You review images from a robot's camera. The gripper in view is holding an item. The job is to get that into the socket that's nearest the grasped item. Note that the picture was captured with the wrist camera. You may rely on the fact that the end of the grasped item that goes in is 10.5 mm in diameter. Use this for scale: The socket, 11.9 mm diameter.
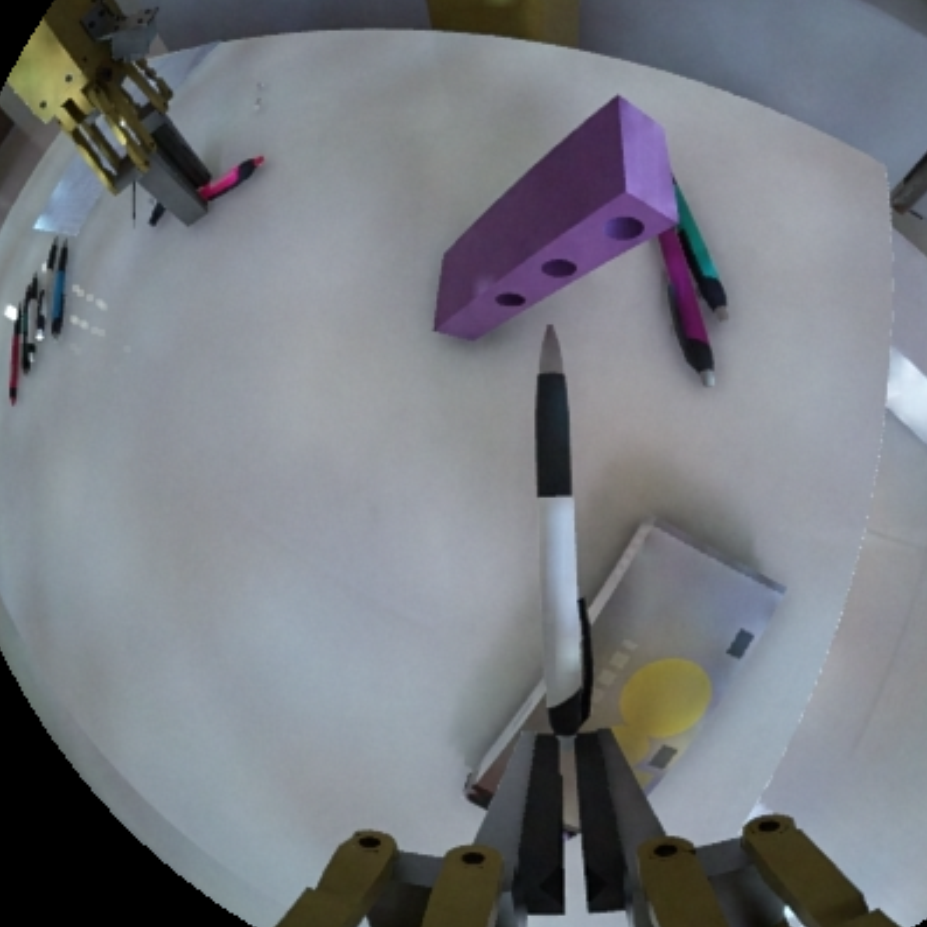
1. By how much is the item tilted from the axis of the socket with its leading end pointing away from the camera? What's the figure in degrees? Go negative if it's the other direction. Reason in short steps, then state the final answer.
If it were straight, the item would be seen about 67° from end-on
It's seen about 67° from end-on
Its tail end leans 67 - 67 = 0°
Answer: 0
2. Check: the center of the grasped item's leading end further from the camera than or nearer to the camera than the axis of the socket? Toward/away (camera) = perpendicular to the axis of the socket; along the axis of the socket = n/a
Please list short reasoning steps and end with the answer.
Leading end at x=550, y=325, socket at x=558, y=268
Gap along the axis ≈ 18.6 mm
Pushed straight in, it lands at x=551, y=275
Its miss has a component of 7.3 px further from the camera
Scale that way ≈ 1.46 px/mm
Offset = 7.3 / 1.46 = 5.0 mm
Answer: further
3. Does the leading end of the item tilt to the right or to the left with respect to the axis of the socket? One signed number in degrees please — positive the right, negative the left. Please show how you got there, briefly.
Leading end at x=550, y=325
50 mm back along its center line: x=554, y=480
If it were straight, that would be at x=548, y=481
The difference has a component of 5.6 px to the right
At about 3.35 px/mm, that's 5.6 / 3.35 = 1.7 mm
Its tail end leans asin(1.7 / 50) = 2° that way, so its leading end points to the left
Answer: -2
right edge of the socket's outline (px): x=577, y=268
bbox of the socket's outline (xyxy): [540, 259, 576, 277]
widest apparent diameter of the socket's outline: 36 px
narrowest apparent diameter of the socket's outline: 18 px
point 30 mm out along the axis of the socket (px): x=557, y=353
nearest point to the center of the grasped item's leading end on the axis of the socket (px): x=558, y=319
